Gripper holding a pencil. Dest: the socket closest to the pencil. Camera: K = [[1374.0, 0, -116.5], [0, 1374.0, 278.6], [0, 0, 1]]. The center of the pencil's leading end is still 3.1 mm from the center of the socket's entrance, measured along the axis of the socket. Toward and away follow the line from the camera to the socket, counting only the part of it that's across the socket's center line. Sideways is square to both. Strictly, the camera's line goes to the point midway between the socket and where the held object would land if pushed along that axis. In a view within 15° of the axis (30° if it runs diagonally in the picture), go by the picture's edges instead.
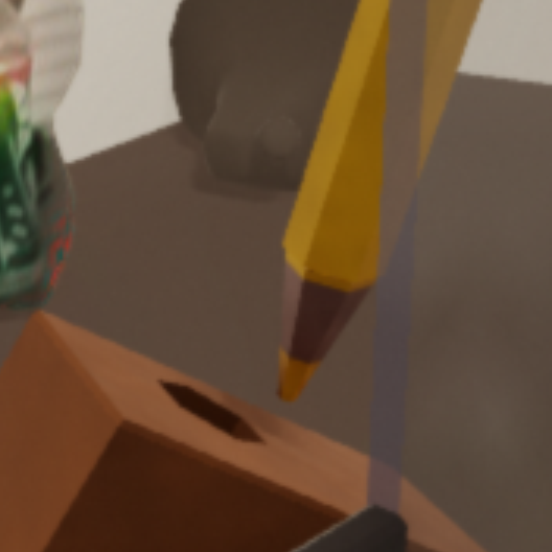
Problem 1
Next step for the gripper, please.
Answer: Swing the pencil's back end 12 degrees right and 18 degrees away from the camera, pivoting on its leading end. Shift the pencil 4 mm left and 4 mm towards the camera. Then push it straight in.
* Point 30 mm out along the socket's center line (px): (430, 57)
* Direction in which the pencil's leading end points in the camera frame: [-0.16, 0.88, 0.44]
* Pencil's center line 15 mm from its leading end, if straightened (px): (392, 230)
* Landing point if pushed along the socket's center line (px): (265, 431)
